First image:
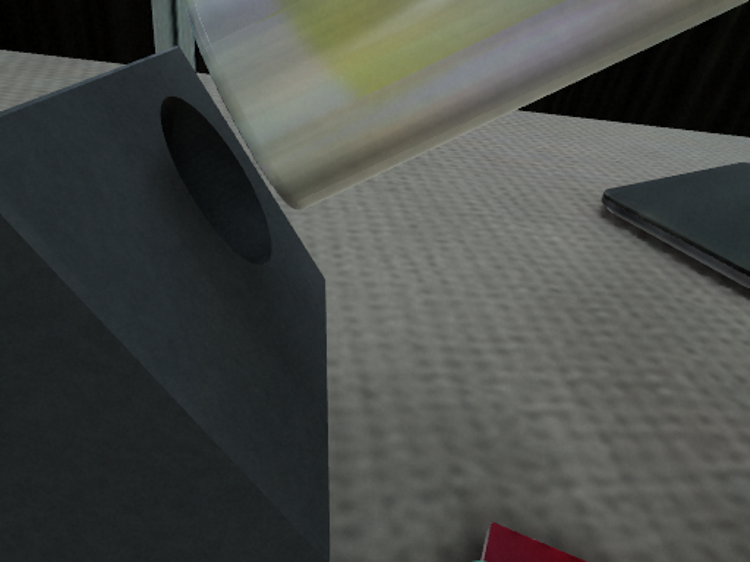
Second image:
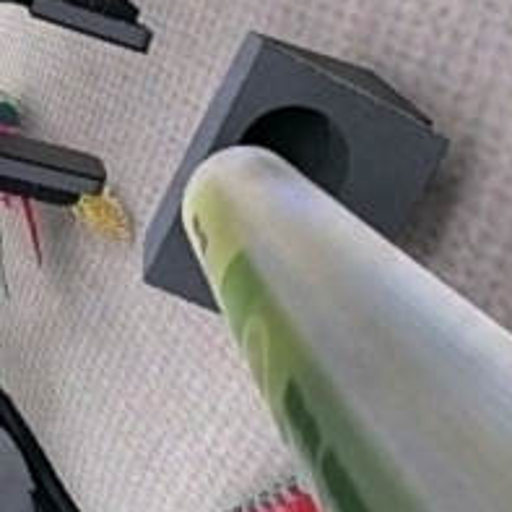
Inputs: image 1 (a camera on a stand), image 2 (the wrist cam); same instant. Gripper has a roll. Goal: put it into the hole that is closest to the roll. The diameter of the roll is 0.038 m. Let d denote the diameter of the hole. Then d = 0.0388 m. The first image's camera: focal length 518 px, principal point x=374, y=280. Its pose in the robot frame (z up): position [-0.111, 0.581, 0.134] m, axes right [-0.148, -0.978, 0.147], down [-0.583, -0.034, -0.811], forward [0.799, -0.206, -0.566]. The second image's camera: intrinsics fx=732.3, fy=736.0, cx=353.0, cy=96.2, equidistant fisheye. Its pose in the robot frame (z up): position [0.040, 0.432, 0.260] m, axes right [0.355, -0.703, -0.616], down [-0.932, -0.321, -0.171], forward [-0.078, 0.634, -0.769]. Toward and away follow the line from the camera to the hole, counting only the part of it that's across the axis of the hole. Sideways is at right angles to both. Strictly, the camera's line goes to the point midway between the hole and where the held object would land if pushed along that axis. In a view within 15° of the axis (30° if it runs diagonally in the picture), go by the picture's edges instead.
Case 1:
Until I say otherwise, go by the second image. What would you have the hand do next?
Tilt the roll's back end 6.4° left, pivoting on its leading end. Shift the roll 0.020 m right and 0.001 m towards the camera. Then push it straight in.
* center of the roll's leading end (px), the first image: x=243, y=112
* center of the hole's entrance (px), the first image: x=222, y=182
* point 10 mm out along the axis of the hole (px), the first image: x=263, y=161
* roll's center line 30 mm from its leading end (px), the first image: x=403, y=36
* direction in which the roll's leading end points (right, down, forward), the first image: [-0.91, 0.42, 0.03]
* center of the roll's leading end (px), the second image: x=242, y=205
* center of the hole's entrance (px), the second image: x=292, y=163
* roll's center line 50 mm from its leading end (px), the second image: x=282, y=257
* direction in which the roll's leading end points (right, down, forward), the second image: [-0.34, -0.11, 0.93]
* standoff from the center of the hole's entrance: 0.015 m
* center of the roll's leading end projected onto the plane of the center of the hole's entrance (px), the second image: x=237, y=190
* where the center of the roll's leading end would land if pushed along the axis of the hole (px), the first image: x=168, y=153
